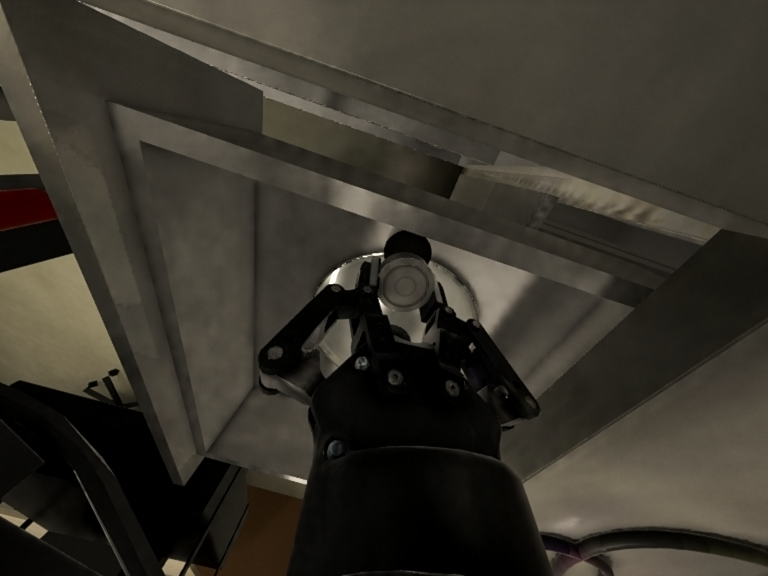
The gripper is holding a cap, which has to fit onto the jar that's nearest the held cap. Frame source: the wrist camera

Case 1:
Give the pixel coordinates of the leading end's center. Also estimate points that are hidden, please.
[402, 279]
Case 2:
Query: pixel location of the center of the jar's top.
[407, 253]
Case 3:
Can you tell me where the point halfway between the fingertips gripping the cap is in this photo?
[399, 271]
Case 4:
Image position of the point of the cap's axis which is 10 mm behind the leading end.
[404, 284]
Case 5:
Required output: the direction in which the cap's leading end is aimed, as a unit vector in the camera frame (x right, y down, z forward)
[-0.06, -0.43, 0.90]
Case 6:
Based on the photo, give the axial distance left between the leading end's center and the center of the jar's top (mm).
33 mm
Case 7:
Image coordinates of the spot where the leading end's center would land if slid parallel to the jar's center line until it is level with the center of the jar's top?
[404, 262]
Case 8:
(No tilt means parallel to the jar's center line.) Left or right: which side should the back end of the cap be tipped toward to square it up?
Left
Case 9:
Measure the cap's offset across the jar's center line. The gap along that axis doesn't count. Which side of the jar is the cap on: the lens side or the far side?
the far side
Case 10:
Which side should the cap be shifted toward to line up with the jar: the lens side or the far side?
the lens side
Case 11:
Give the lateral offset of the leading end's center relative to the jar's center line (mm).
8 mm
